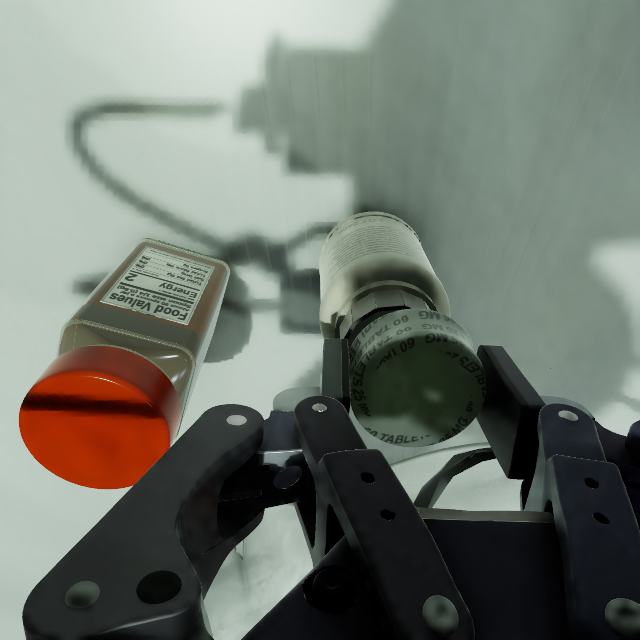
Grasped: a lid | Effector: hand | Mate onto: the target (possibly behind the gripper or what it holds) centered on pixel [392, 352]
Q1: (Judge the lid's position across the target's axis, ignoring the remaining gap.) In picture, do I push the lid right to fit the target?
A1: No
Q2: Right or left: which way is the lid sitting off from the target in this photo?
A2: right
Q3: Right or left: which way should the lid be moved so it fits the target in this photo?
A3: left
